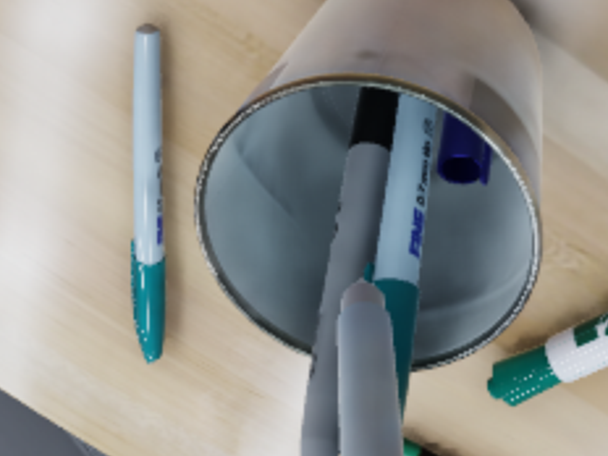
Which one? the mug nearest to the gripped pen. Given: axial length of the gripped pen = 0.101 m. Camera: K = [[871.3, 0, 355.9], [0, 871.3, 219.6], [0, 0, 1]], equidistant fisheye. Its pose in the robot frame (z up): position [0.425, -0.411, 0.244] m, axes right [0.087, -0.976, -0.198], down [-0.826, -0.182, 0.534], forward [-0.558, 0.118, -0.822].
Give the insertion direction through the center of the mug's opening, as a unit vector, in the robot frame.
[0.00, 0.00, -1.00]
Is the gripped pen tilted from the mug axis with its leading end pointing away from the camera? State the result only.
Yes
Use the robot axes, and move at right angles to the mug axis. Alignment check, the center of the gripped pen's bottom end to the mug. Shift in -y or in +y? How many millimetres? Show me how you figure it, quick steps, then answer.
Move right ≈ -2.3 mm, along [-0.17, -0.99, 0.00]
Move away from the camera ≈ -4.5 mm, along [-0.99, 0.17, 0.00]
y: -2.3 × -0.99 + -4.5 × 0.17 = 1.5 mm
=> +y, 1.5 mm
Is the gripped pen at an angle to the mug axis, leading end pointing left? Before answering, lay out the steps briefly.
Leading end at (361, 278)
30 mm back along its center line: (367, 376)
If it were straight, that would be at (329, 376)
The difference has a component of 36.1 px right
At about 5.59 px/mm, that's 36.1 / 5.59 = 6.5 mm
Its back end leans asin(6.5 / 30) = 13° that way, so its leading end points left
=> Yes
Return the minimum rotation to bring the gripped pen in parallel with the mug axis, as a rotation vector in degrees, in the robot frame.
[-13, -3, 0]
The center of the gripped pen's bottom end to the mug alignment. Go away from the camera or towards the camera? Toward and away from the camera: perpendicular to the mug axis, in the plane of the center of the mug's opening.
Towards
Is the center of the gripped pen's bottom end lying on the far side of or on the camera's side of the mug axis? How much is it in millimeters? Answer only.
Far side, 4.5 mm
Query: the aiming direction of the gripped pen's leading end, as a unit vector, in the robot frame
[-0.04, 0.23, -0.97]
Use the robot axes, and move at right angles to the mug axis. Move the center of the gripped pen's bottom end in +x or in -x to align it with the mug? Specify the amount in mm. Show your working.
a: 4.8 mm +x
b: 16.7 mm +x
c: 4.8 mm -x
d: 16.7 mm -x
Move right ≈ -2.3 mm, along [-0.17, -0.99, 0.00]
Move away from the camera ≈ -4.5 mm, along [-0.99, 0.17, 0.00]
x: -2.3 × -0.17 + -4.5 × -0.99 = 4.8 mm
=> a
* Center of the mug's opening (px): (362, 242)
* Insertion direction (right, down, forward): [0.20, -0.53, 0.82]
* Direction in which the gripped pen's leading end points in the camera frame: [-0.03, -0.52, 0.85]
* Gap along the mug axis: 5.7 mm
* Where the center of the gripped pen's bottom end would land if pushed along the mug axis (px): (366, 262)
